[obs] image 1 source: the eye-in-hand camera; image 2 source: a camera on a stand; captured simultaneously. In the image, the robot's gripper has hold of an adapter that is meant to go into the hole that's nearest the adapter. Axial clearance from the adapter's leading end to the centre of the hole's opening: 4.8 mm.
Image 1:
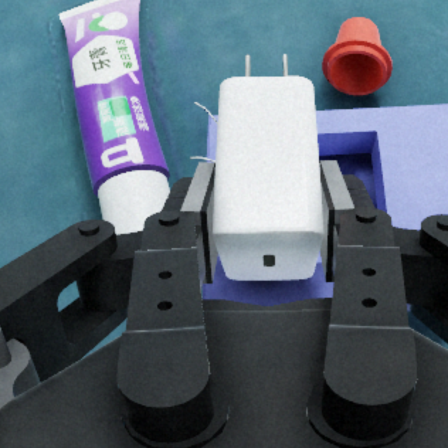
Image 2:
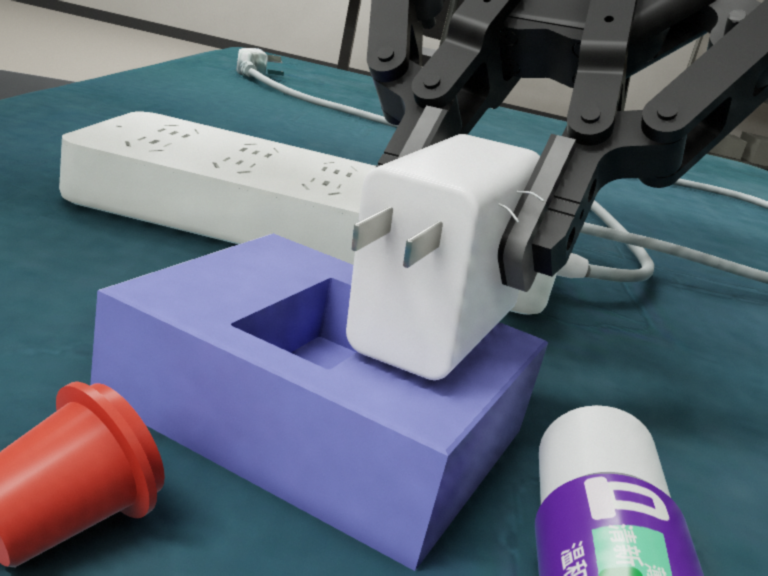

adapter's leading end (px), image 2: (434, 330)
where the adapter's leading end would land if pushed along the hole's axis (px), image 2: (430, 345)
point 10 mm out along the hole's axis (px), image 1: (346, 184)
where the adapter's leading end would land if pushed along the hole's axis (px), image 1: (269, 218)
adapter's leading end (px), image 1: (269, 214)
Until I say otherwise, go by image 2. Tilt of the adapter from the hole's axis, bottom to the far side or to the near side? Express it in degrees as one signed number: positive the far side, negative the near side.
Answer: +3
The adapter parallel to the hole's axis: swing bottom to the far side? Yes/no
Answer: no
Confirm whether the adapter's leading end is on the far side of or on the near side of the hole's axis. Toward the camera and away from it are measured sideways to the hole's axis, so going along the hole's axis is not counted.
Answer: near side
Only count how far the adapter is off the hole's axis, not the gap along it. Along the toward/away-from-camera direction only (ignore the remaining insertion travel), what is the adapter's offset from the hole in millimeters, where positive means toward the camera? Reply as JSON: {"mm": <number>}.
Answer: {"mm": 3.2}
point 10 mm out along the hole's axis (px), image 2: (336, 285)
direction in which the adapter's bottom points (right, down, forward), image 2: [-0.12, 0.90, 0.42]
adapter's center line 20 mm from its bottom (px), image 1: (268, 191)
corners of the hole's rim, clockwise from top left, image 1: (300, 134), (377, 130), (391, 257), (306, 263)
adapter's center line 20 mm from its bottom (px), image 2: (445, 265)
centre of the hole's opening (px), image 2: (330, 317)
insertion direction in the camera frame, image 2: [-0.21, 0.90, 0.37]
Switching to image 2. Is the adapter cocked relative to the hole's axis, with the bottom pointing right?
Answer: yes
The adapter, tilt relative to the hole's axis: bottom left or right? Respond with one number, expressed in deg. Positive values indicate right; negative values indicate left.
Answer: +5
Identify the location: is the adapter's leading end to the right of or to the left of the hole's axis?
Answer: right
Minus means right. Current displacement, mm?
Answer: -29.3 mm
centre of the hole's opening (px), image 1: (344, 193)
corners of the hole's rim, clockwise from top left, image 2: (228, 324), (331, 277), (417, 312), (329, 370)
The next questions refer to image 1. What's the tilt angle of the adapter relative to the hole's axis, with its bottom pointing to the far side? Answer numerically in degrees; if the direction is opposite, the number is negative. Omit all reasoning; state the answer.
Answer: -5
